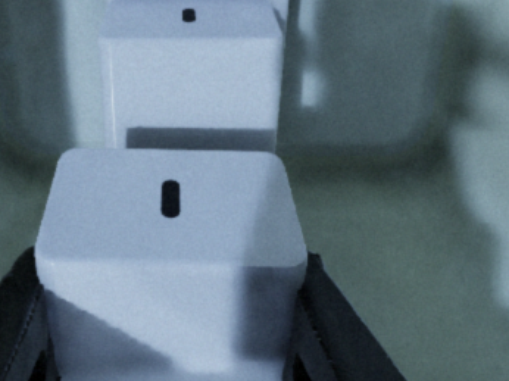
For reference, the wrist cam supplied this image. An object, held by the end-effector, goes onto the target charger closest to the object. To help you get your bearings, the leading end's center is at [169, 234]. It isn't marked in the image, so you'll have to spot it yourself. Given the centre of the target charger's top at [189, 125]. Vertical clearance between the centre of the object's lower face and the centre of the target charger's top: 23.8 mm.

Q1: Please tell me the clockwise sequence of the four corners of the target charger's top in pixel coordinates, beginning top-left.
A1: [99, 38], [281, 37], [270, 202], [109, 201]
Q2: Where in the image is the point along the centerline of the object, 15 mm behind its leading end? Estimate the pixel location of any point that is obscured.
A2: [168, 301]
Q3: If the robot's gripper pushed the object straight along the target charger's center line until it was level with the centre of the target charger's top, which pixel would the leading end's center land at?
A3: [171, 161]
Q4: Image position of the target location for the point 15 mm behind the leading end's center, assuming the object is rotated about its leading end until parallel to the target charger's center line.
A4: [167, 297]
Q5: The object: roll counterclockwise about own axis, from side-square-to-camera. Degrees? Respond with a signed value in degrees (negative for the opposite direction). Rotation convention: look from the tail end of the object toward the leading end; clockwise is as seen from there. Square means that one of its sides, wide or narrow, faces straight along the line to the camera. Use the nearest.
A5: -1
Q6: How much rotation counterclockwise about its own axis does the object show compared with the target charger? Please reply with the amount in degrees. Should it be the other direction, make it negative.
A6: -2
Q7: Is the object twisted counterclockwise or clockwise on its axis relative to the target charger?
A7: Clockwise
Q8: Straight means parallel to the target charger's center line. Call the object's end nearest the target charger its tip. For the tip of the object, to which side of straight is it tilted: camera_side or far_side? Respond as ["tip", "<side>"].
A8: ["tip", "camera_side"]
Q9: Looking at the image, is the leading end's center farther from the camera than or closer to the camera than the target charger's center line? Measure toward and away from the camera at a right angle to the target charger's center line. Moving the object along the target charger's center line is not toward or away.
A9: Farther
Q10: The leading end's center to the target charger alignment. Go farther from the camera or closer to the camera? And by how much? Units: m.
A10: 0.0098 m closer
